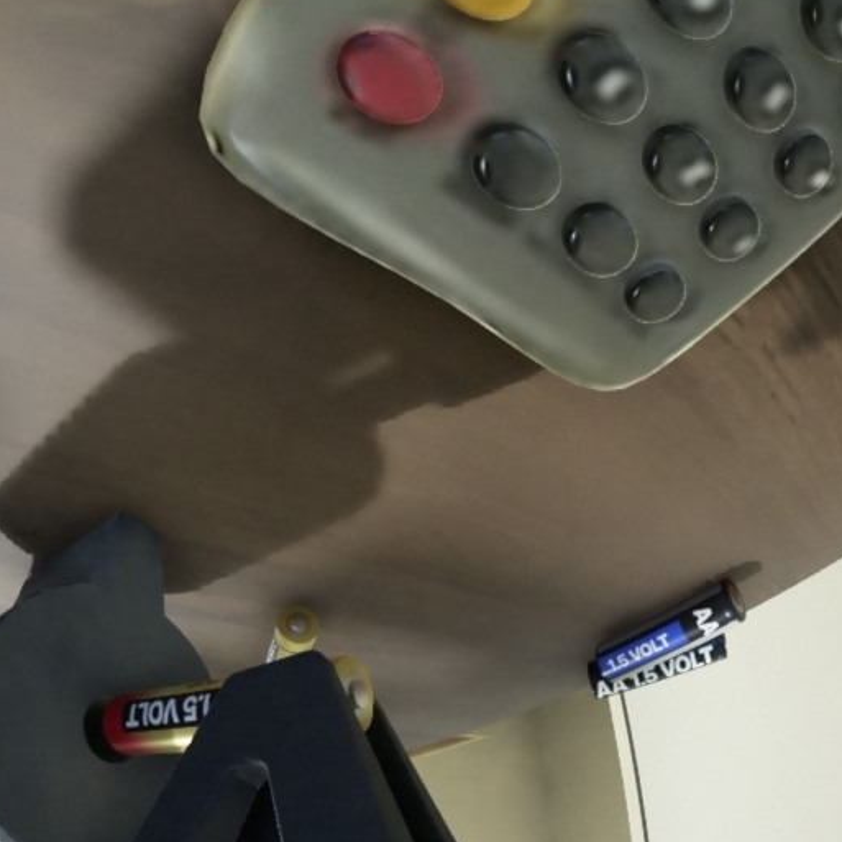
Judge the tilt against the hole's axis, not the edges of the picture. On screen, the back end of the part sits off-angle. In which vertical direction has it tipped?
Down
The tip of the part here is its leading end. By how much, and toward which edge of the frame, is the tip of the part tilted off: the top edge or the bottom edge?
6° toward the top edge
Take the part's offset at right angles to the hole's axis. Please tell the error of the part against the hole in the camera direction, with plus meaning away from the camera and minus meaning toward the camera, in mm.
+1.9 mm
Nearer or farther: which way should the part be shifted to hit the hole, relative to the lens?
Nearer
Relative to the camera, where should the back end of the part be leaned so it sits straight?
Toward the camera
